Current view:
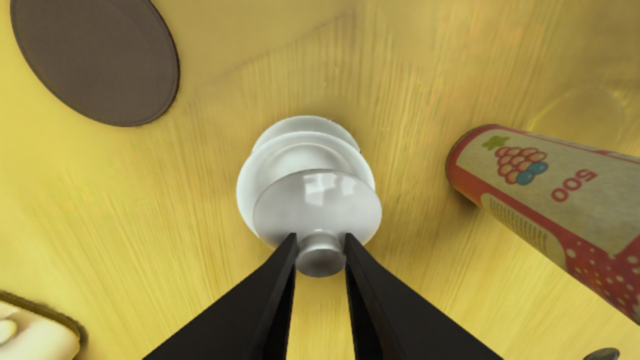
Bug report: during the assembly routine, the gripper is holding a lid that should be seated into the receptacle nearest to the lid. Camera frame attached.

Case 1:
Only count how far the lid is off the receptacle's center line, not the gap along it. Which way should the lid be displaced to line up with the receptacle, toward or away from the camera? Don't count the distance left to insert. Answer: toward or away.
toward

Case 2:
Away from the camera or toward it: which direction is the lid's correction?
Toward the camera.

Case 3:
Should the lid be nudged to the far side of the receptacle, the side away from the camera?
No

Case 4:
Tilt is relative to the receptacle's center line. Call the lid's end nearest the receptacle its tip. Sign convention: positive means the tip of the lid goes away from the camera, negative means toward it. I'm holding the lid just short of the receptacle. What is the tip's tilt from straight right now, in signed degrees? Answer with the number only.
-12.0

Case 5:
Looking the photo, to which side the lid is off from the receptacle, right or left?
Right

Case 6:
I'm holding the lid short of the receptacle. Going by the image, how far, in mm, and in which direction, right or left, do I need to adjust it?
6 mm, left

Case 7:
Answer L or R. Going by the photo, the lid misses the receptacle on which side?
R
